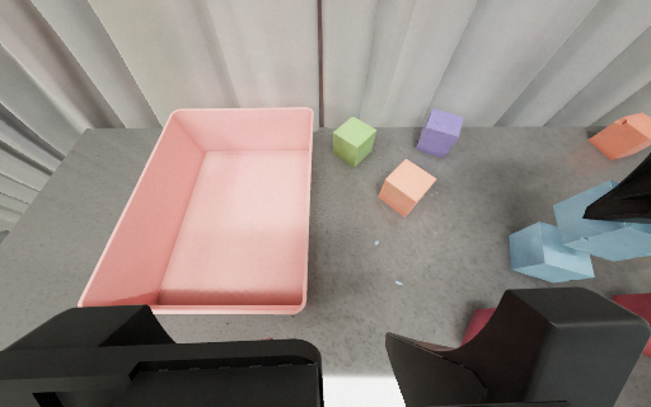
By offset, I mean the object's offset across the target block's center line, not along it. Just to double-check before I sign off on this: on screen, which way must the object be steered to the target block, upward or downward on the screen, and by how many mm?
Downward, 12.4 mm
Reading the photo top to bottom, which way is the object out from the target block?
Toward the top
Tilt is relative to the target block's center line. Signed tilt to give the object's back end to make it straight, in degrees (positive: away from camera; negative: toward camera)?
-4.8°
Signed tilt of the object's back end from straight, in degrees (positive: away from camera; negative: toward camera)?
+4.8°
